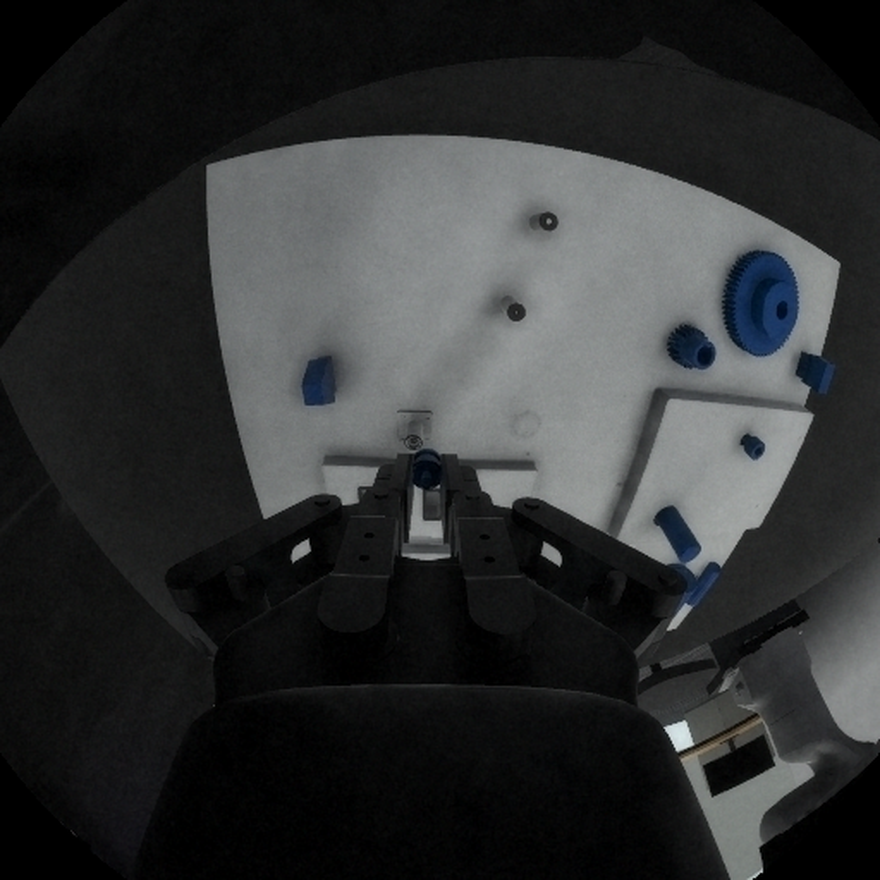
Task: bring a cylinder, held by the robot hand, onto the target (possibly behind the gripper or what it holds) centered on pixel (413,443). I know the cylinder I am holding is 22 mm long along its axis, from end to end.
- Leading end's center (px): x=426, y=463
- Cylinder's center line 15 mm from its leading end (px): x=426, y=475
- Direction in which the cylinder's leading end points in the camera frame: [-0.03, -0.27, 0.96]
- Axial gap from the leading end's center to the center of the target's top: 11.5 mm
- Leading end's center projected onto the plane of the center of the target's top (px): x=427, y=449
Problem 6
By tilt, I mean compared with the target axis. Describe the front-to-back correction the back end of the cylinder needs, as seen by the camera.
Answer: Leaning away from the camera
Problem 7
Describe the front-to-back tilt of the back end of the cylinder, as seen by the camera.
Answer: Leaning toward the camera
